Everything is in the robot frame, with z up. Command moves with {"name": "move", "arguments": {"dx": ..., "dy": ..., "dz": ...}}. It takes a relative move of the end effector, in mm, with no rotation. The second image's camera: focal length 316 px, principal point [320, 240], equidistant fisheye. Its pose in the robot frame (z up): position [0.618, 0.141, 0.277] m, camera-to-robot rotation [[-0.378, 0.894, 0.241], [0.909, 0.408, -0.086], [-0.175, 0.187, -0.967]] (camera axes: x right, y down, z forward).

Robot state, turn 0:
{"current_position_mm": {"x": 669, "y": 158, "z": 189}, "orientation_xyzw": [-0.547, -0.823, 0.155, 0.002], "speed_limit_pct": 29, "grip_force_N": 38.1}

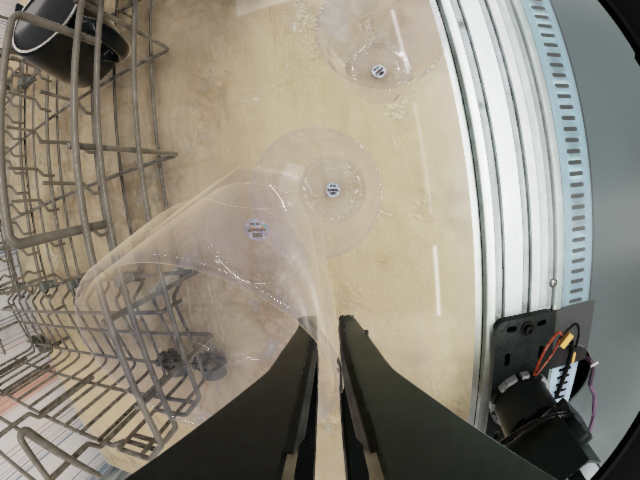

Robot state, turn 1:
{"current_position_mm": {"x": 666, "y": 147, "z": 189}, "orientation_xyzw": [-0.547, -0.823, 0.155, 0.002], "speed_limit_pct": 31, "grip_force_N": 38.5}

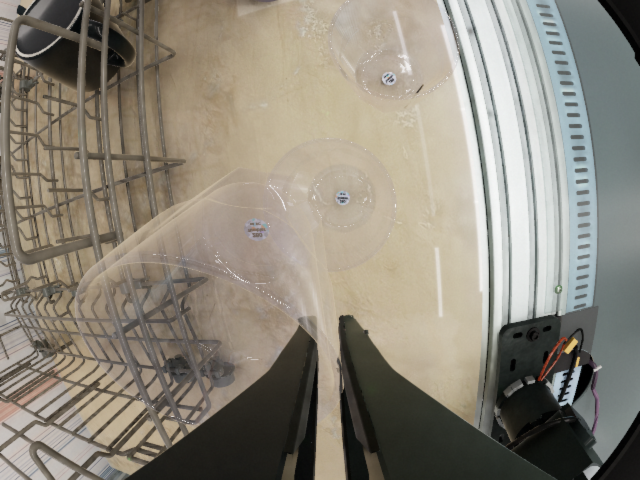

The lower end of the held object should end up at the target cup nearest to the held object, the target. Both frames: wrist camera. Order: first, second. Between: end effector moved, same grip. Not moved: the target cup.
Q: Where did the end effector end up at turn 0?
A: {"x": 669, "y": 158, "z": 189}

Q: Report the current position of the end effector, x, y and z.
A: {"x": 666, "y": 147, "z": 189}

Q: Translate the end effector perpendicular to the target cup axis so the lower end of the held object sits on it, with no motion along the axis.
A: {"name": "move", "arguments": {"dx": -18, "dy": 24, "dz": 0}}

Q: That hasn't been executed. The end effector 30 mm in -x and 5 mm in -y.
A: {"name": "move", "arguments": {"dx": -30, "dy": -5, "dz": 0}}

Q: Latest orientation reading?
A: [-0.547, -0.823, 0.155, 0.002]
